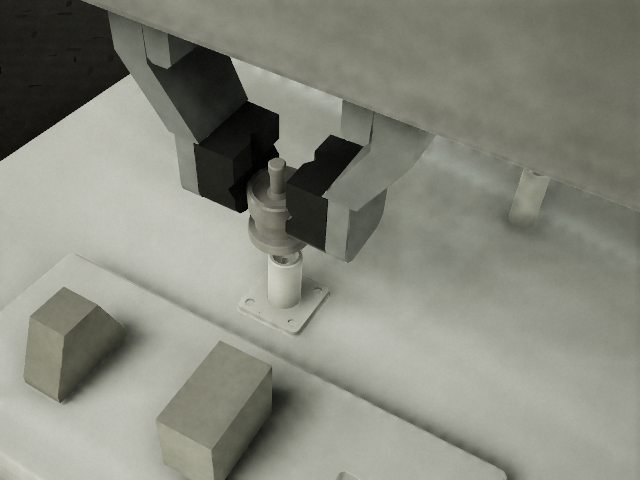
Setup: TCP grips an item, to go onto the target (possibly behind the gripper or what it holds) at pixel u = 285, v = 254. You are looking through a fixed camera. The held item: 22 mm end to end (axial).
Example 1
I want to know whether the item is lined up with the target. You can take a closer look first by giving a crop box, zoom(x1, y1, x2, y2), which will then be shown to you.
zoom(170, 80, 400, 310)
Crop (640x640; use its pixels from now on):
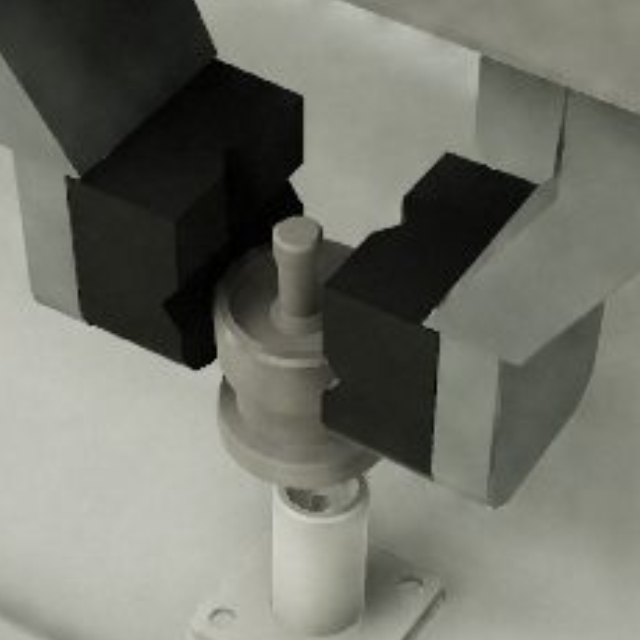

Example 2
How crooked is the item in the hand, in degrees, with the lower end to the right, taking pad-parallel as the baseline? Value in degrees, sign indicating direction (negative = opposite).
0

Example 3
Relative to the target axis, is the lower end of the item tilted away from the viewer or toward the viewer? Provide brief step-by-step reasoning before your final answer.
Lower end at (308, 421)
20 mm back along its center line: (298, 249)
If it were straight, that would be at (313, 229)
The difference has a component of 19.3 px toward the viewer
At about 8.44 px/mm, that's 19.3 / 8.44 = 2.3 mm
Its rear end leans asin(2.3 / 20) = 7° that way, so its lower end points away from the viewer
Answer: Away

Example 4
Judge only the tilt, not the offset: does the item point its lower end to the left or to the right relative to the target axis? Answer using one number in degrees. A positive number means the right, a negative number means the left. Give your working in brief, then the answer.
Lower end at (308, 421)
20 mm back along its center line: (298, 249)
If it were straight, that would be at (313, 229)
The difference has a component of 13.6 px to the left
At about 13.41 px/mm, that's 13.6 / 13.41 = 1.0 mm
Its rear end leans asin(1.0 / 20) = 3° that way, so its lower end points to the right
Answer: 3

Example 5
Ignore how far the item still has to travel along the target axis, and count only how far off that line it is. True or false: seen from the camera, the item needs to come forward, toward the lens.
False
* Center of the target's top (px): (321, 485)
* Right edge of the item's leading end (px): (399, 420)
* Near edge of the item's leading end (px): (307, 492)
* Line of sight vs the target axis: 44°
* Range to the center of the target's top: 17.7 cm
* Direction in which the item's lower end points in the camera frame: [0.00, 0.63, 0.78]
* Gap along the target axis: 9.6 mm
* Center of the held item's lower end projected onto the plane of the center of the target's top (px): (307, 502)
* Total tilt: 7°
